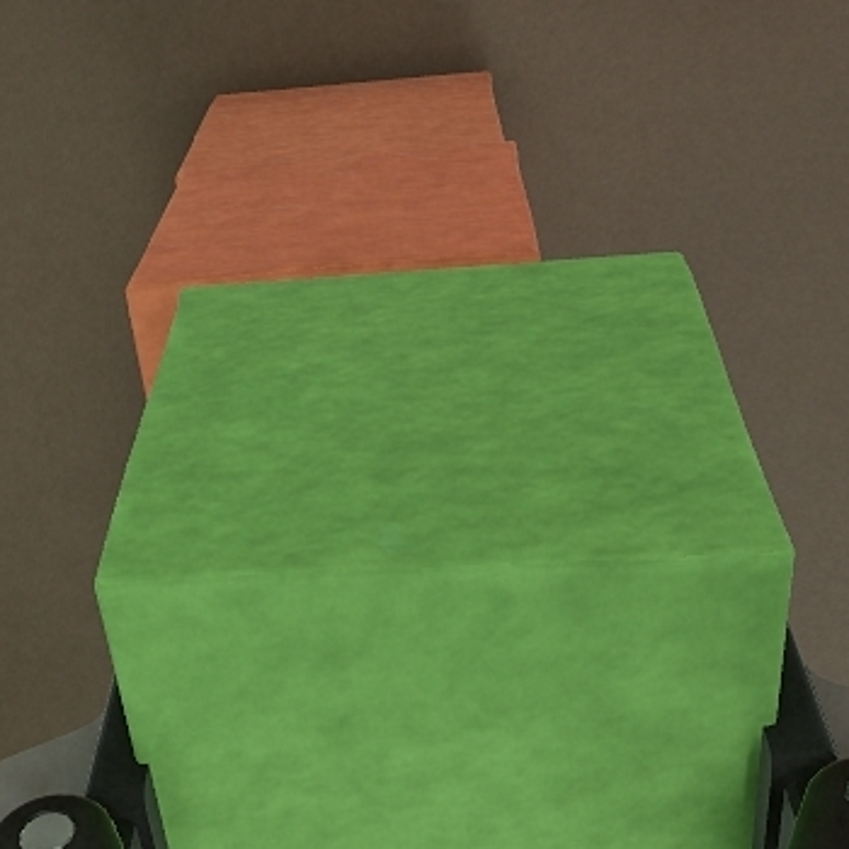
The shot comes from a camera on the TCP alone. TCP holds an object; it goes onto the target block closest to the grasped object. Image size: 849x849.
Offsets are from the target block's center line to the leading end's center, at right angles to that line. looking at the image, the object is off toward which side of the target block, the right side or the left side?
the right side

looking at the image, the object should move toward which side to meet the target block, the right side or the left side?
the left side

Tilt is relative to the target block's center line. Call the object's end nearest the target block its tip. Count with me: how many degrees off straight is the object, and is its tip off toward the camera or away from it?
5 degrees, toward the camera.

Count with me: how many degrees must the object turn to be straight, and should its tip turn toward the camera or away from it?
5 degrees, away from the camera.

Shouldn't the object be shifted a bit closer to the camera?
No

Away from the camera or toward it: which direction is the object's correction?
Away from the camera.
